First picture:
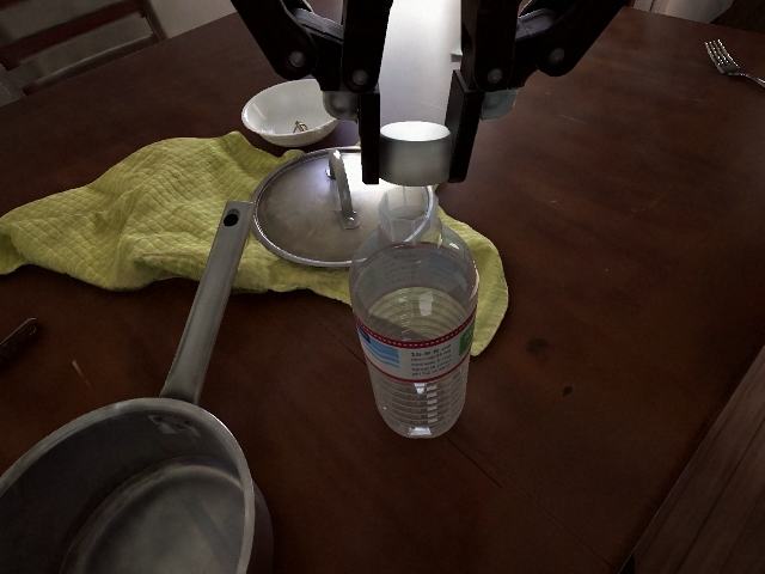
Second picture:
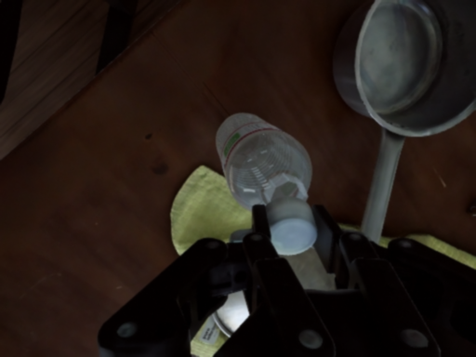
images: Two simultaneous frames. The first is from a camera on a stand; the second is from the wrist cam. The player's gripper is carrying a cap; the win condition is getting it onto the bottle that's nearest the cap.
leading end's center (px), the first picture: (413, 173)
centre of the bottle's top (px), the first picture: (407, 202)
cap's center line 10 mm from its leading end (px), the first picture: (414, 148)
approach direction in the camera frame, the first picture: [0.09, 0.63, 0.77]
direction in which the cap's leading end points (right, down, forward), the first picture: [0.00, 0.82, 0.57]
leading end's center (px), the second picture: (285, 216)
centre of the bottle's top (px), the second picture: (288, 198)
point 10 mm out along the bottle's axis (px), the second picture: (293, 205)
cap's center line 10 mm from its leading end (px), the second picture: (288, 228)
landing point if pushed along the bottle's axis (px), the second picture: (281, 210)
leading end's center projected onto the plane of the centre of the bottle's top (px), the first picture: (414, 189)
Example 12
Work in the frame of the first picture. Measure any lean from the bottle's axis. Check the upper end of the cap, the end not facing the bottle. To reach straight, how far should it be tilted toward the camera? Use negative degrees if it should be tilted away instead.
16°
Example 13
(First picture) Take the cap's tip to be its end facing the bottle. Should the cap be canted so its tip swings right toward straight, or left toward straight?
Right
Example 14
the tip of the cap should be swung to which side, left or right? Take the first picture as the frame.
right
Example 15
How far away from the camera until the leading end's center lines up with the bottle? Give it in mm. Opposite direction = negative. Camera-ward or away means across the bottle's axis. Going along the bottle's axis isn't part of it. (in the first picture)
-8.2
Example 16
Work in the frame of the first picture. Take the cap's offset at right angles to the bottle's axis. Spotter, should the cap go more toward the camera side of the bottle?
Yes
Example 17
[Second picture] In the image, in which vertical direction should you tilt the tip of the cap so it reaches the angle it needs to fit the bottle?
Down
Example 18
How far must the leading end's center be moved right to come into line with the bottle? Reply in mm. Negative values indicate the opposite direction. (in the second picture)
3.7
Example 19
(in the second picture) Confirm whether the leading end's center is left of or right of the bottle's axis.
left
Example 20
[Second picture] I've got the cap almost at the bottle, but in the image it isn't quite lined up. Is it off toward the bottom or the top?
bottom
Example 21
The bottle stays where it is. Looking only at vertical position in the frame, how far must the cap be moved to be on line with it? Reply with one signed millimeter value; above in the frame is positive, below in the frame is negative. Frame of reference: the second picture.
+7.8 mm
